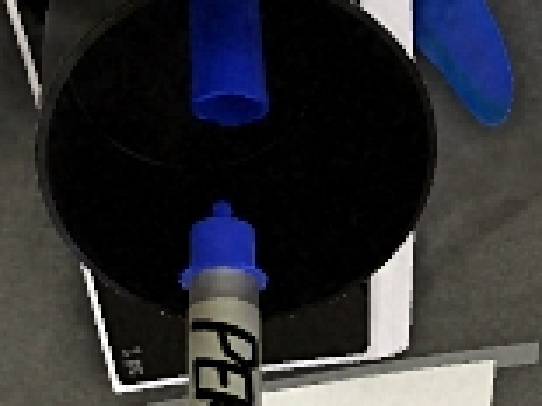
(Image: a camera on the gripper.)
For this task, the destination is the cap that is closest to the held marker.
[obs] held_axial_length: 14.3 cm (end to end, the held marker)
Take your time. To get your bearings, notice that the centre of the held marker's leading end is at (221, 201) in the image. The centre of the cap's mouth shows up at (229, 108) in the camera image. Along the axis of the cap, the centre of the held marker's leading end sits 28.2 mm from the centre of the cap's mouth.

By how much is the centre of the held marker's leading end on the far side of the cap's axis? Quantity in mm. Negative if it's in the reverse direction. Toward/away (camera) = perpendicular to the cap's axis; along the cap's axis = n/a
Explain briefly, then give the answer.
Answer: Leading end at (221, 201), cap at (229, 108)
Gap along the axis ≈ 28.2 mm
Pushed straight in, it lands at (217, 88)
Its miss has a component of 19.5 px closer to the camera
Scale that way ≈ 1.93 px/mm
Offset = 19.5 / 1.93 = 10.1 mm
Answer: -10.1
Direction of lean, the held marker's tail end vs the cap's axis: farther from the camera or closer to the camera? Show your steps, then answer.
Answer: If it were straight, the held marker would be seen about 69° from end-on
It's seen about 59° from end-on
Its tail end leans 69 - 59 = 10° closer to the camera, so its leading end points farther from the camera
Answer: Closer
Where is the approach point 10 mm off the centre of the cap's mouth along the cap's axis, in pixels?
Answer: (231, 145)
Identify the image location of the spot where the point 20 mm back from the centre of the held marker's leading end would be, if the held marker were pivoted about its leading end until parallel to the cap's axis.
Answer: (223, 288)
